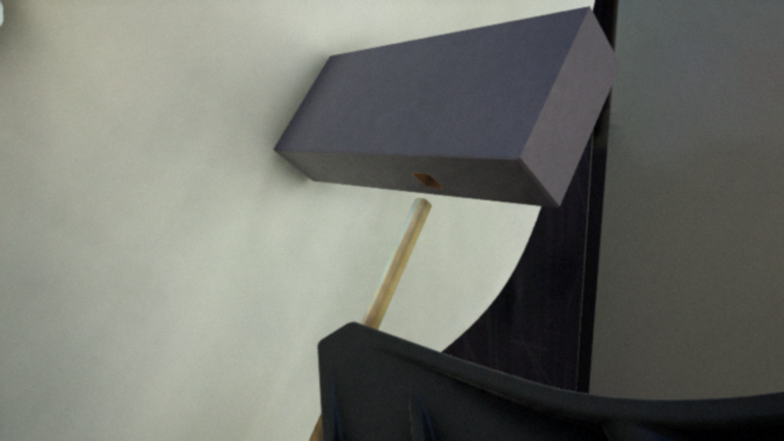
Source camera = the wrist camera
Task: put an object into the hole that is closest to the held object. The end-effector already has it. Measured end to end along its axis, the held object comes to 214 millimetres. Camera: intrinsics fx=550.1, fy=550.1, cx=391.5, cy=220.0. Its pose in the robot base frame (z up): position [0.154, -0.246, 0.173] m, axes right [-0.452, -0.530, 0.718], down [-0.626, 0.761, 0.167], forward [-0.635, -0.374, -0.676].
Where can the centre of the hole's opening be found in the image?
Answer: (427, 180)
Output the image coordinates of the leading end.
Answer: (423, 201)
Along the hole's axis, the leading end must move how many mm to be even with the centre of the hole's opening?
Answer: 6 mm
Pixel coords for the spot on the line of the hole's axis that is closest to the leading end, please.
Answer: (419, 197)
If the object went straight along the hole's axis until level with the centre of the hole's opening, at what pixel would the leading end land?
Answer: (432, 185)
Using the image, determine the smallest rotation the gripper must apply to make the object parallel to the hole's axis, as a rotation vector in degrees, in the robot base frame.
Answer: [-5, -1, 1]
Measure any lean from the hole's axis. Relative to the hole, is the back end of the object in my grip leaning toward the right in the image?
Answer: Yes
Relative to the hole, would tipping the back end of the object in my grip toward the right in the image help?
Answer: No
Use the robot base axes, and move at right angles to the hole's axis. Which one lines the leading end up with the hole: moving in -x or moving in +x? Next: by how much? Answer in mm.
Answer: +x, 2 mm
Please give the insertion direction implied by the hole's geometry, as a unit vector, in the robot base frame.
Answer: [0.17, -0.99, 0.00]
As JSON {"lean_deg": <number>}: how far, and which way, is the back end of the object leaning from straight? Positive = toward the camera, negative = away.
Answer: {"lean_deg": 3.9}
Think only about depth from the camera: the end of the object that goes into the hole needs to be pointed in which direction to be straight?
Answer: Toward the camera
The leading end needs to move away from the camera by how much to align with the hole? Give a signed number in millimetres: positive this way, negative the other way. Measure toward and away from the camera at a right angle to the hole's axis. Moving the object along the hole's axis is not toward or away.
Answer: -2
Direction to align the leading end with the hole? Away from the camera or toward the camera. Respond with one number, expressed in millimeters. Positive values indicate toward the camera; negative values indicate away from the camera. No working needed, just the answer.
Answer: 2
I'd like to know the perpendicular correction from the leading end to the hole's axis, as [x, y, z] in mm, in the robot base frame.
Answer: [2.5, 0.4, -0.1]
